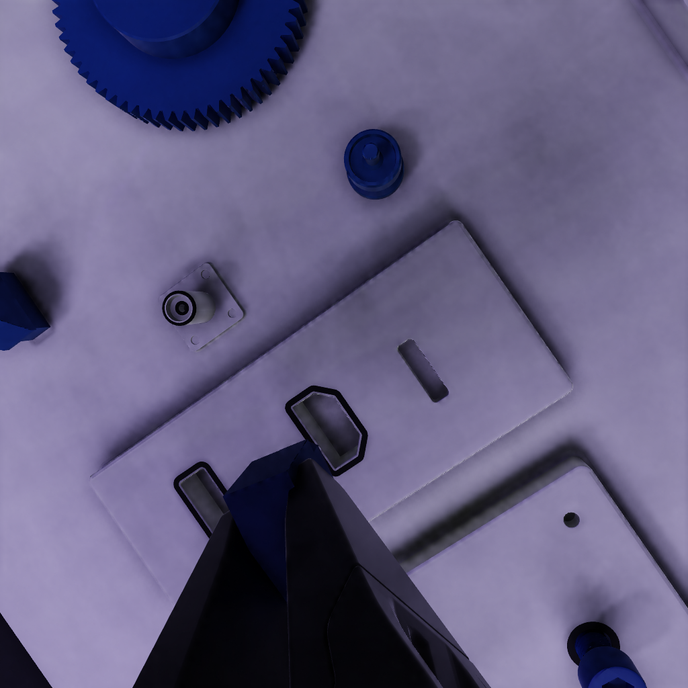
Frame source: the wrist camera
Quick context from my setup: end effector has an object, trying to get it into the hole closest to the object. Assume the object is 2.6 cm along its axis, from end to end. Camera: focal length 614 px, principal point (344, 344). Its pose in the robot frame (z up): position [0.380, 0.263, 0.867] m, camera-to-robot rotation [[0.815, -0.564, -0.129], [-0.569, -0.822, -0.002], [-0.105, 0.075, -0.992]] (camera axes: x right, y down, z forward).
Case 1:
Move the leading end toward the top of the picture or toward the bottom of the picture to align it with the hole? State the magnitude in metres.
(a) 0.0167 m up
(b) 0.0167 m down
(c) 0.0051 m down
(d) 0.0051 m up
d

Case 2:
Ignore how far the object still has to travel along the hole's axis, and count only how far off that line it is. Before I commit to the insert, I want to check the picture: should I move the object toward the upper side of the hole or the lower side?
Move it toward the upper side in the picture.

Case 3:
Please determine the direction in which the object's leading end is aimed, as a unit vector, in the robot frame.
[0.09, 0.05, -0.99]

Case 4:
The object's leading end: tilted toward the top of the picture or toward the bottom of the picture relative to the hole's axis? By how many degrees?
5.6° up

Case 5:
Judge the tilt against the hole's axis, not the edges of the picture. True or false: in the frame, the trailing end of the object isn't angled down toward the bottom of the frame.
False

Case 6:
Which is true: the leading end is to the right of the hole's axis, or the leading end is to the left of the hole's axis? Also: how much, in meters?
0.0001 m left

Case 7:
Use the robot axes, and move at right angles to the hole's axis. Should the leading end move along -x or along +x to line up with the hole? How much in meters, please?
0.0029 m +x

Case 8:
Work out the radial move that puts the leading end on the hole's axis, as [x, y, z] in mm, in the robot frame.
[2.9, 4.1, 0.0]

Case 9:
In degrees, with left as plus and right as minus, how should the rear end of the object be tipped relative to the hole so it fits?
-2.7°

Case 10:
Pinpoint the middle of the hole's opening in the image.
(330, 427)

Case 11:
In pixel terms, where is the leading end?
(313, 478)

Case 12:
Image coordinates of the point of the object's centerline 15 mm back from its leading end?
(297, 510)

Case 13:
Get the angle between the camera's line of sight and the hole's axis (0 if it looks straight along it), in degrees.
14.0

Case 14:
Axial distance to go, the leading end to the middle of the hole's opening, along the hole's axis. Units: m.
Hard to tell from nearly end-on: roughly 0.0250 to 0.0410 m. A side view would help.

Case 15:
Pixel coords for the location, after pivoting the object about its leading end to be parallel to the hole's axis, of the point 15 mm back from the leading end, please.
(300, 503)

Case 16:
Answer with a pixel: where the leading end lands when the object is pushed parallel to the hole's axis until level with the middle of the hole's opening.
(330, 447)

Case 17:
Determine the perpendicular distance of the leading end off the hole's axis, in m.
0.0051

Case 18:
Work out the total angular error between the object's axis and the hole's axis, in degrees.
6.2
